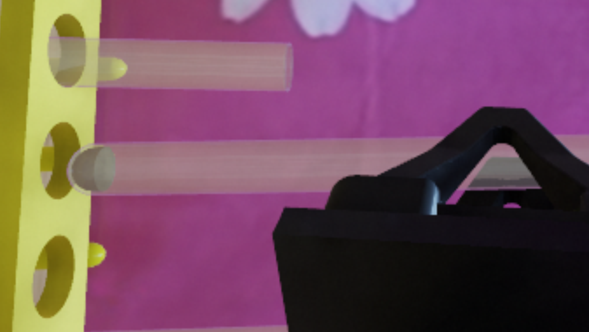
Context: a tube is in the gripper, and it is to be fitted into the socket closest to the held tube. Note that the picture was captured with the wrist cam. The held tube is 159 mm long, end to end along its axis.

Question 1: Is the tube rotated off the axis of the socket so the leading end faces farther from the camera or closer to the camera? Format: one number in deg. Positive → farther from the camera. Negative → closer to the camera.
2
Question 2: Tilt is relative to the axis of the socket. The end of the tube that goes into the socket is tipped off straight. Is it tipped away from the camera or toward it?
away
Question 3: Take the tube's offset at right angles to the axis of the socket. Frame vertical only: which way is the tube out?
Toward the bottom
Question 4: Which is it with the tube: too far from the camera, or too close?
Too close to the camera, 2 mm.
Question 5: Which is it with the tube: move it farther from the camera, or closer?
Move it farther from the camera, 2 mm.
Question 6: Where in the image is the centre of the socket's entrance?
[61, 160]
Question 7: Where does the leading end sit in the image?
[70, 169]
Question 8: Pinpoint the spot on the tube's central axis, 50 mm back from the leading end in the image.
[242, 166]
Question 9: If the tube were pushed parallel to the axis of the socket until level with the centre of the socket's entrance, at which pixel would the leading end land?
[57, 169]
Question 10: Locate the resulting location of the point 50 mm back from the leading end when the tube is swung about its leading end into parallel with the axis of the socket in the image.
[244, 164]
